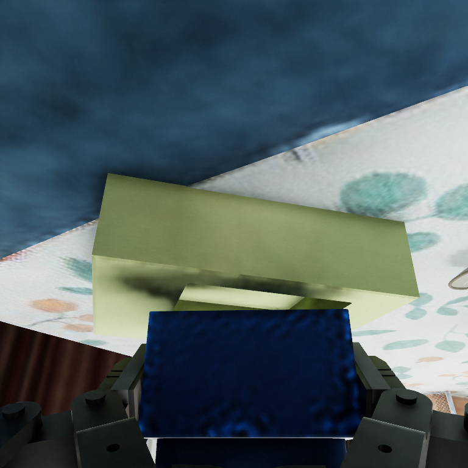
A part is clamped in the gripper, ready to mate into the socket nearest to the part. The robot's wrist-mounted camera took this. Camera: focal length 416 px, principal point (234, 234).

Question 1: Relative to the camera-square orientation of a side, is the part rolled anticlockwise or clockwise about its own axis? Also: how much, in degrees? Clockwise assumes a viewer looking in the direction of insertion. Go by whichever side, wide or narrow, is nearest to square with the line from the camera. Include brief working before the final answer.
Across its leading end, its midline runs from (167, 336) to (332, 334)
Square to the camera, that would run from (167, 335) to (332, 334)
So it's rolled about 1° anticlockwise
So: Anticlockwise, 1°

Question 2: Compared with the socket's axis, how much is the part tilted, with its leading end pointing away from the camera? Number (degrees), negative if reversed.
-1

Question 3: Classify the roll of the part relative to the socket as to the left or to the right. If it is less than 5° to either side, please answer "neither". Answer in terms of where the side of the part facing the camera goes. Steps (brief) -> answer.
Across its leading end, its midline runs from (167, 336) to (332, 334)
Matched to the socket, that would run from (166, 328) to (324, 340)
So it's rolled about 19° to the left
So: Left

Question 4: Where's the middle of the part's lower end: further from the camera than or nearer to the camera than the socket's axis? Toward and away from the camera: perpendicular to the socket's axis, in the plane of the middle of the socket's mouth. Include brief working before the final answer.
Leading end at (249, 335), socket at (247, 318)
Gap along the axis ≈ 11.8 mm
Pushed straight in, it lands at (249, 305)
Its miss has a component of 12.5 px nearer to the camera
Scale that way ≈ 0.75 px/mm
Offset = 12.5 / 0.75 = 16.7 mm
So: Nearer

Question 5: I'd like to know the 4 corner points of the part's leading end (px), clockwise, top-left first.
(148, 311), (349, 308), (321, 352), (180, 353)

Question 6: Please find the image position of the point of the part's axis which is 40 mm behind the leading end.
(251, 453)

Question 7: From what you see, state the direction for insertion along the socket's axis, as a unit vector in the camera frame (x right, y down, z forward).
[0.02, -0.88, 0.48]

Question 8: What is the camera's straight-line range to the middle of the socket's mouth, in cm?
18.3 cm

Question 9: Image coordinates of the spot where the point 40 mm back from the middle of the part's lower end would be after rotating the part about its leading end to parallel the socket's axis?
(249, 453)

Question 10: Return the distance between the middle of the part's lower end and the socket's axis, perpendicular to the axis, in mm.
16.6 mm
